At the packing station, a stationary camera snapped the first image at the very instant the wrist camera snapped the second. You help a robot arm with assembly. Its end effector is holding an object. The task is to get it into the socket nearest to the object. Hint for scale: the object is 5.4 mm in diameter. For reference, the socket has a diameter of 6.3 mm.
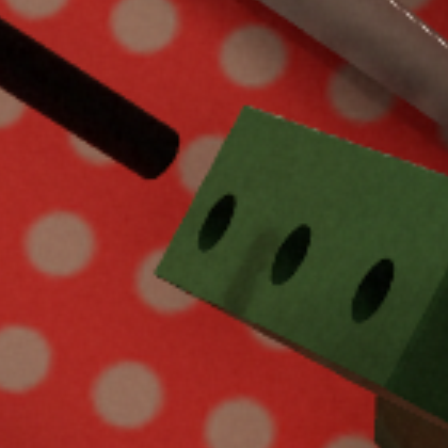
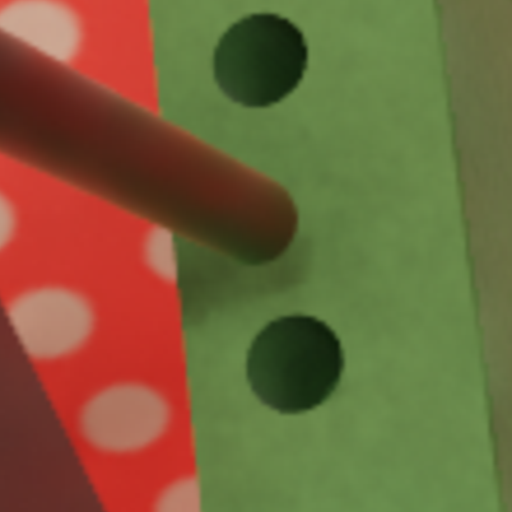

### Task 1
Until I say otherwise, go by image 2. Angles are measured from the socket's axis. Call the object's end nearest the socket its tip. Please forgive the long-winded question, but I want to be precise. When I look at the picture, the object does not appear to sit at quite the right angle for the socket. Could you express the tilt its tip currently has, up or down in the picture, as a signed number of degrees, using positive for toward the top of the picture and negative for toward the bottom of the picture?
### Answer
+7.6°
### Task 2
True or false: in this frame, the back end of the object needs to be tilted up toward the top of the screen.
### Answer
True
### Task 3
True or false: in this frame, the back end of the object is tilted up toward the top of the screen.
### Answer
False
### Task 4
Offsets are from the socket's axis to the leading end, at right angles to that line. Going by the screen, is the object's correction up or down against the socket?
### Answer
The correction is down on the screen.
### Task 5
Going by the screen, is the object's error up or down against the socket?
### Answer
The error is up on the screen.
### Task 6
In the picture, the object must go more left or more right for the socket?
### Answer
More left
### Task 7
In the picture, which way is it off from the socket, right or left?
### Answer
right
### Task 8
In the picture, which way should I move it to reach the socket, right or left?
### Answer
left
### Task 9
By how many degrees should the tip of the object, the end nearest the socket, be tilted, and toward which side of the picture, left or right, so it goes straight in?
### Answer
3.4° to the right
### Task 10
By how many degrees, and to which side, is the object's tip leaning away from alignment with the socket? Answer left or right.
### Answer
3.4 degrees, left
